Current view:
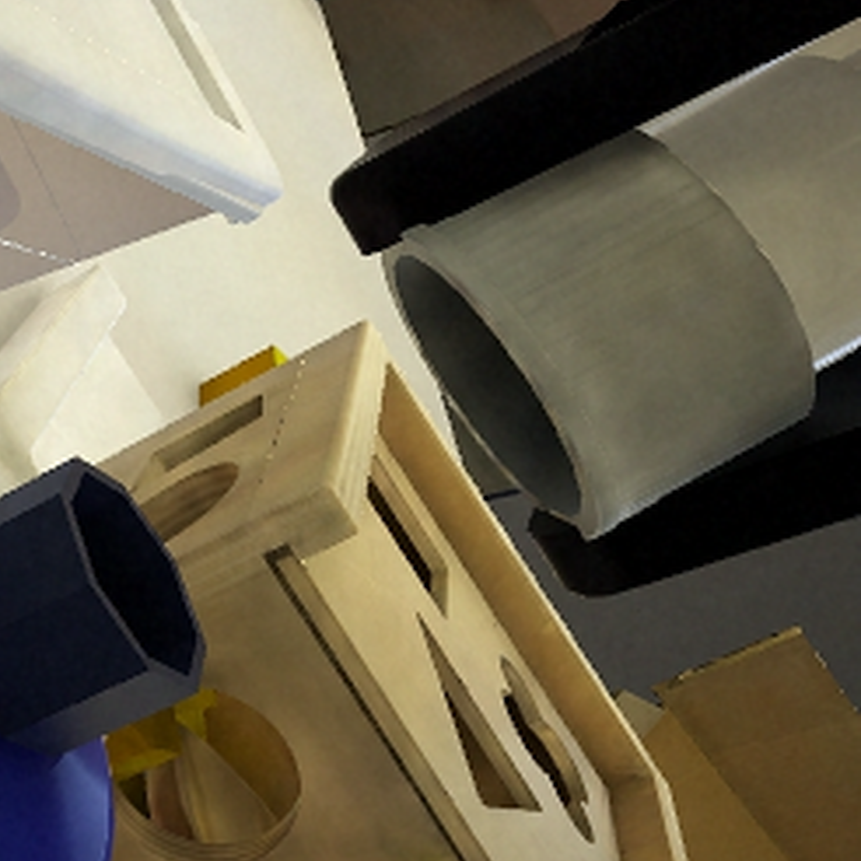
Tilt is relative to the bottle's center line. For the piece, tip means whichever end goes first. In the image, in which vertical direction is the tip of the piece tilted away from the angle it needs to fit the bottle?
Down

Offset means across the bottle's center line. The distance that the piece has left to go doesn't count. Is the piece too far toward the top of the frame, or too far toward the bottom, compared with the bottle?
Too far toward the top

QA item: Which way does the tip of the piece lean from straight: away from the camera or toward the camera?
The tip leans 19° toward the camera.

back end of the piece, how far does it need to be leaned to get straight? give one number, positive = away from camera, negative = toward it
-19°

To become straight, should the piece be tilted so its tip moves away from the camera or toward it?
It should be tilted so its tip moves away from the camera.

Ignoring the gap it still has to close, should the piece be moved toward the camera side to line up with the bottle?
Yes
